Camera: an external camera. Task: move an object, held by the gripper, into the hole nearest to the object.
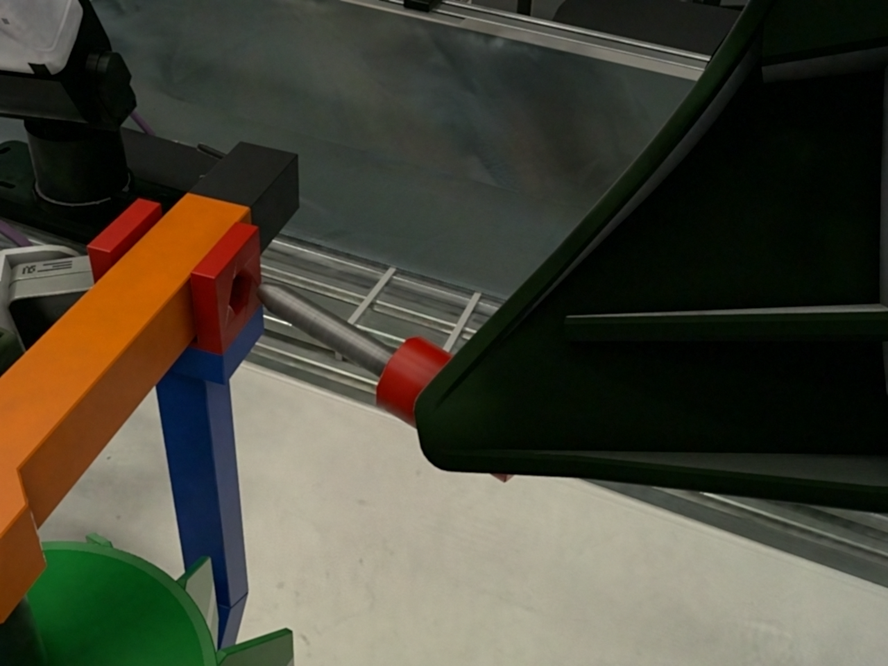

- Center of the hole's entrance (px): (240, 290)
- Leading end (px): (260, 288)
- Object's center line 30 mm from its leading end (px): (388, 364)
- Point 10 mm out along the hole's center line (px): (289, 303)
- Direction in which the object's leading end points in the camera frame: [-0.84, -0.48, 0.27]
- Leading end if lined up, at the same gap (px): (249, 292)
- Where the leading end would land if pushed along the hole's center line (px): (251, 286)
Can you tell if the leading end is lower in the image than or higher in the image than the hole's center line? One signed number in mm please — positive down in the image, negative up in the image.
-1.3
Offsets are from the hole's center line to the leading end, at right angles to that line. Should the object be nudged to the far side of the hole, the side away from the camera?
No
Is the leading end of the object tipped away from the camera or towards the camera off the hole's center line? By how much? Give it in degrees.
Away, 6 degrees
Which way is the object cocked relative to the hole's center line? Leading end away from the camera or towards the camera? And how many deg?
Away, 6 degrees
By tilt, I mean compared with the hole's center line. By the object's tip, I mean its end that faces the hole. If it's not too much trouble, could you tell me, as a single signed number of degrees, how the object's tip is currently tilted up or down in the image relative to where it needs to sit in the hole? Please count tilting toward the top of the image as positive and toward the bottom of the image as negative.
+15°
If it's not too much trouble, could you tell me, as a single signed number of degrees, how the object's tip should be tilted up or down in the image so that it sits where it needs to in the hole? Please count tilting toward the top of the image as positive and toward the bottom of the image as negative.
-15°
